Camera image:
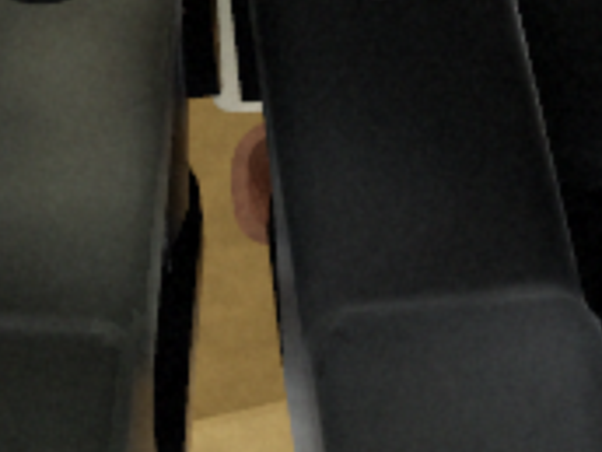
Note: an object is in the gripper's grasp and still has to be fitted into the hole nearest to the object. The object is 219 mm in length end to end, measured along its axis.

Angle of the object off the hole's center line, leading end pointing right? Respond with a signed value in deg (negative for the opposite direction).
-11
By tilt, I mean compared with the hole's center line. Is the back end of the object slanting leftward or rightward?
It slants rightward.
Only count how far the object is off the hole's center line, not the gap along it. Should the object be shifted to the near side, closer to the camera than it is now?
No
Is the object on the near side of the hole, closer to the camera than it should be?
Yes
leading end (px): [251, 81]
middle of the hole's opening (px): [310, 174]
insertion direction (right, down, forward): [0.23, 0.66, 0.71]
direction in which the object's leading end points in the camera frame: [0.03, 0.70, 0.72]
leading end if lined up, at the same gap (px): [243, 1]
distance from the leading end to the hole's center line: 8 mm
